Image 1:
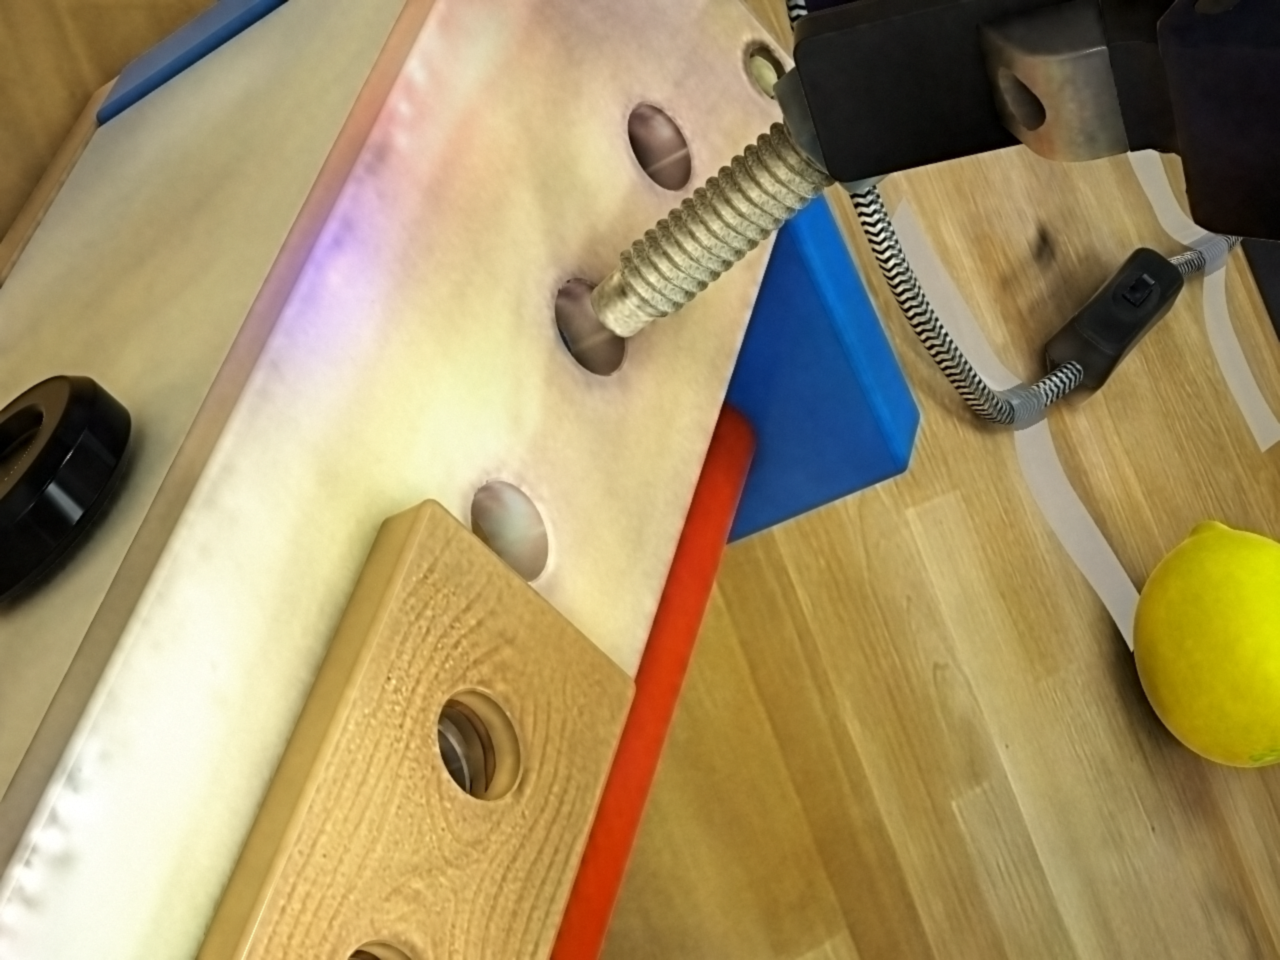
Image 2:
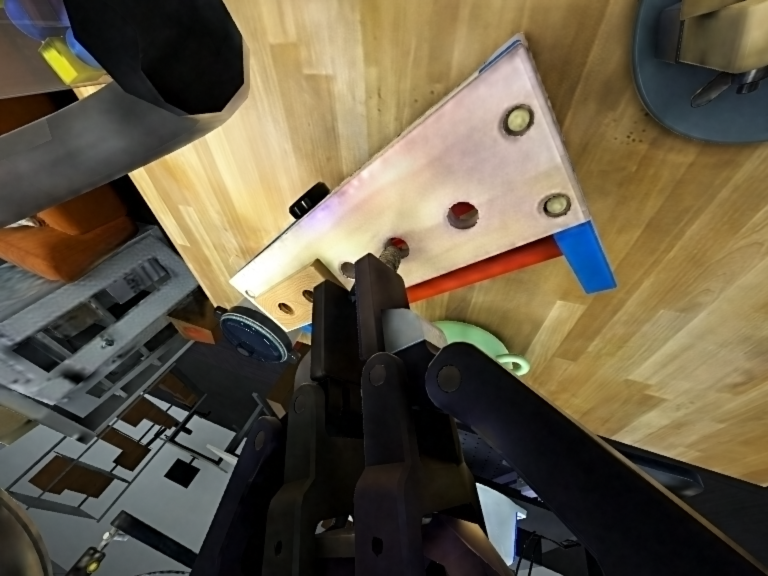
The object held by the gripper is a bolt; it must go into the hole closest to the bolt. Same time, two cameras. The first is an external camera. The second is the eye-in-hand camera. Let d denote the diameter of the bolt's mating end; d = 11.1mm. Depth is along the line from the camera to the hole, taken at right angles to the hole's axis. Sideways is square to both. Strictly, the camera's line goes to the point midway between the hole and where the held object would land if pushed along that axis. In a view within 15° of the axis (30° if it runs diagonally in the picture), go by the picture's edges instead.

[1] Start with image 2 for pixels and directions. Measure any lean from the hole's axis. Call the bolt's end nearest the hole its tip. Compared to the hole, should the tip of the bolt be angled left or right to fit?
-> Right.

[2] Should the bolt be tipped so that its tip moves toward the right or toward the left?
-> Its tip should move toward the right.

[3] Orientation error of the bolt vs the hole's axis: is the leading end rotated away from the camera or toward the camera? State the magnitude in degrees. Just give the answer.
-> 15° away
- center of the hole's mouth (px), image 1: x=591, y=327
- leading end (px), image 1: x=609, y=315
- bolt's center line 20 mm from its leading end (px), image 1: x=709, y=231
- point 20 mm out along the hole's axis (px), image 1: x=695, y=275
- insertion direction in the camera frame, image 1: [-0.72, 0.32, 0.62]
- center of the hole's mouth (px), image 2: x=396, y=248
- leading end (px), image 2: x=393, y=252
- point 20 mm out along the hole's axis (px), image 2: x=385, y=270
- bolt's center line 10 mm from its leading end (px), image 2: x=390, y=259
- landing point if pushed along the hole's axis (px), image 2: x=395, y=248
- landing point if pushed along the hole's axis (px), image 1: x=588, y=325
